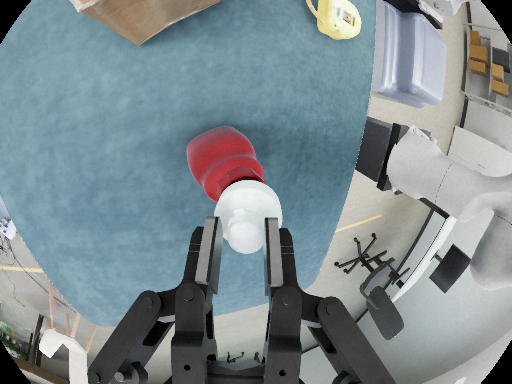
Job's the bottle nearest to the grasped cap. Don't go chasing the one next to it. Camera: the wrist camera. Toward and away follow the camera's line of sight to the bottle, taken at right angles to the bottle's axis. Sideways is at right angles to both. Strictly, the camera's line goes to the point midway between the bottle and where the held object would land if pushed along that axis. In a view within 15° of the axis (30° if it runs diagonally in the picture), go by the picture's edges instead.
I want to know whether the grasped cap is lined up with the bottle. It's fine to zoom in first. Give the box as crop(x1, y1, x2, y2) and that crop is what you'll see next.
crop(200, 160, 310, 270)
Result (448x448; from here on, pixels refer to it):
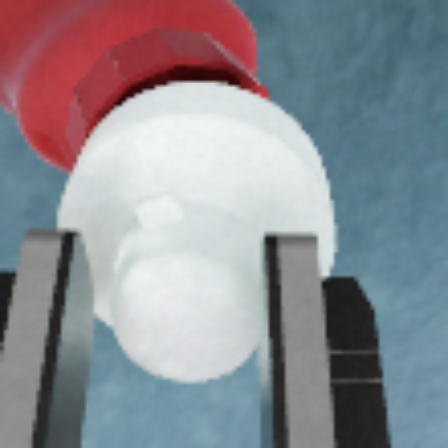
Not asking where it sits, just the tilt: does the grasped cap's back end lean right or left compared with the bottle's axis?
left
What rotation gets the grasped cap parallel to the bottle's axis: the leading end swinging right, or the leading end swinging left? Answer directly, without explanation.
left
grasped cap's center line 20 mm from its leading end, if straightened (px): [243, 276]
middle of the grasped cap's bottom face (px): [199, 201]
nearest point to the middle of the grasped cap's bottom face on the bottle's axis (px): [203, 188]
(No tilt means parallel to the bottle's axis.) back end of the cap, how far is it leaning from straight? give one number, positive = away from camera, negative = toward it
-16.5°
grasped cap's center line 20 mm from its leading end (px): [192, 266]
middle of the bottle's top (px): [182, 152]
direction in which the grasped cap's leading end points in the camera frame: [0.02, -0.38, 0.92]
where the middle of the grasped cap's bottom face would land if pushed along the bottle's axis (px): [178, 165]
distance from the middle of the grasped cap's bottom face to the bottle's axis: 2.6 mm
